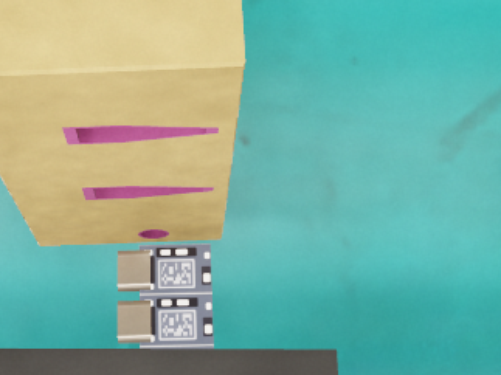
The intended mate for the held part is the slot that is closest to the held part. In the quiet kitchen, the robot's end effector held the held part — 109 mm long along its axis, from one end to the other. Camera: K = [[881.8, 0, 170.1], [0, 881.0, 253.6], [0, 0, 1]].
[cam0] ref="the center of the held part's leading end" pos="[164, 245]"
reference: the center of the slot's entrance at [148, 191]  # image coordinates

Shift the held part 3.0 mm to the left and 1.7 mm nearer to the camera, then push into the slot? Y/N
Yes. It's already straight, so go ahead.

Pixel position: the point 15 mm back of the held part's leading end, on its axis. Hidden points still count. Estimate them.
[166, 314]

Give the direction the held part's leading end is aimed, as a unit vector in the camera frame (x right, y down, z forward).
[-0.03, -0.96, 0.28]

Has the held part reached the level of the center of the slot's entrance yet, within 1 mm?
No

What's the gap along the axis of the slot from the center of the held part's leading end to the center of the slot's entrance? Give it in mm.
11.5 mm

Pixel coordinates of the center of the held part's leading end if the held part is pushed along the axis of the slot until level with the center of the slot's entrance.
[162, 193]
